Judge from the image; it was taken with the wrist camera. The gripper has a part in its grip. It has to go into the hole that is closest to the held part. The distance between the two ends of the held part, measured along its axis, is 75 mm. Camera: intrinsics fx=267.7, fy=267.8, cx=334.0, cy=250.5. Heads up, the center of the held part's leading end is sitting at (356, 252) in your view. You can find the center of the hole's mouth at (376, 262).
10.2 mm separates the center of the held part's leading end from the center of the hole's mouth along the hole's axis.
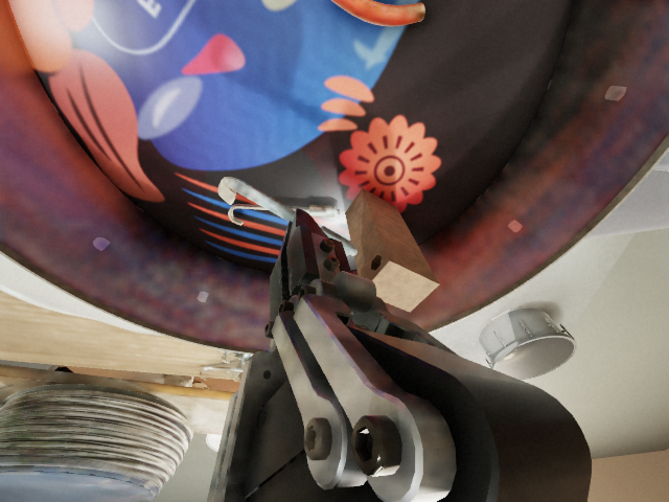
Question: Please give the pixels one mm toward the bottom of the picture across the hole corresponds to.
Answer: 1.9

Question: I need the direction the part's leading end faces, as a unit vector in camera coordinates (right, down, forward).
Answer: [0.85, 0.47, 0.22]

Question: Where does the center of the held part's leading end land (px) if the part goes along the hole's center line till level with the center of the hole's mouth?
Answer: (371, 259)

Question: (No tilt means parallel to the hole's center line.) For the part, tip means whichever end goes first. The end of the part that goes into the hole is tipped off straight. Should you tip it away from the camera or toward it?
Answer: away

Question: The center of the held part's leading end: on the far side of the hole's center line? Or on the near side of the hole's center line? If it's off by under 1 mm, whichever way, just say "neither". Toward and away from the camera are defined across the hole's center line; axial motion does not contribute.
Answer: Far side

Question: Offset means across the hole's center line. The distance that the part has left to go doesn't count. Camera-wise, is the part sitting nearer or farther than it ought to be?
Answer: farther

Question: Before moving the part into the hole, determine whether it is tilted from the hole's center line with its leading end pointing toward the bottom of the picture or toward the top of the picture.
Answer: Down

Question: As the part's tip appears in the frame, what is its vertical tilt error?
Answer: Tip tilted down
